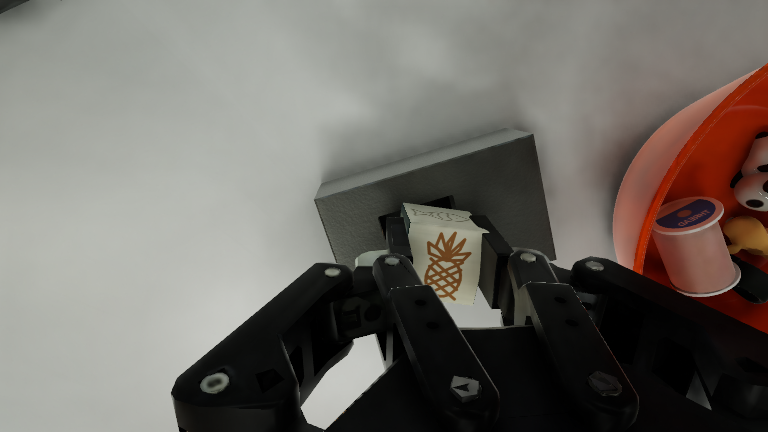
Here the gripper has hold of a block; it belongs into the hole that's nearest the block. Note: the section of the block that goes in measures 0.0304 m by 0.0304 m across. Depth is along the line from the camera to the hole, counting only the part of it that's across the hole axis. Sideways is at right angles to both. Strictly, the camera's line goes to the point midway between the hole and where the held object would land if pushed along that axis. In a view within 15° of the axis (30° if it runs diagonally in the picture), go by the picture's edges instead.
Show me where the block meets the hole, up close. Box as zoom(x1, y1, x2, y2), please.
zoom(320, 130, 500, 310)
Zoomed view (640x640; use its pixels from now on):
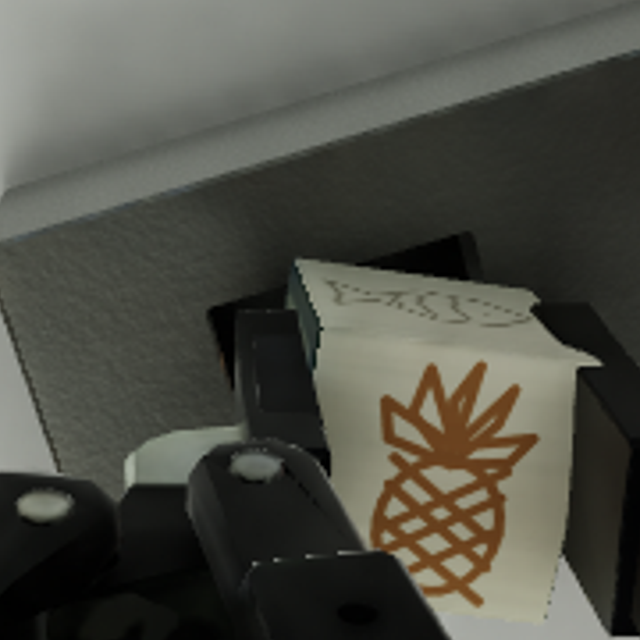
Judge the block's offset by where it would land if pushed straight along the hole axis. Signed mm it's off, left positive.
-2.4 mm
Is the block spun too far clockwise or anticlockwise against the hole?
clockwise
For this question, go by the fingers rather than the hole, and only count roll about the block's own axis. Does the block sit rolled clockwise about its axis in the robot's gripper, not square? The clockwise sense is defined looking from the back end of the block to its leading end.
yes
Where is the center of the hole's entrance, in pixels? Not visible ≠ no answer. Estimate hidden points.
(372, 396)
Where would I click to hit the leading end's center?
(390, 389)
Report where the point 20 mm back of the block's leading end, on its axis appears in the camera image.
(419, 444)
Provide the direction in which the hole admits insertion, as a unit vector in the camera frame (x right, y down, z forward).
[-0.06, -0.28, 0.96]
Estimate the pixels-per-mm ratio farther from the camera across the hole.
7.4
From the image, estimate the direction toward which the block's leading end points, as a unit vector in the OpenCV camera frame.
[-0.06, -0.26, 0.96]
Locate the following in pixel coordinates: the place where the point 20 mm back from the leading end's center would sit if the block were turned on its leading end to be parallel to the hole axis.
(419, 447)
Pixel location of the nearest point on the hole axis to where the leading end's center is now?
(374, 398)
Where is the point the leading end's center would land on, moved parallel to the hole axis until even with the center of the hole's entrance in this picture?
(389, 386)
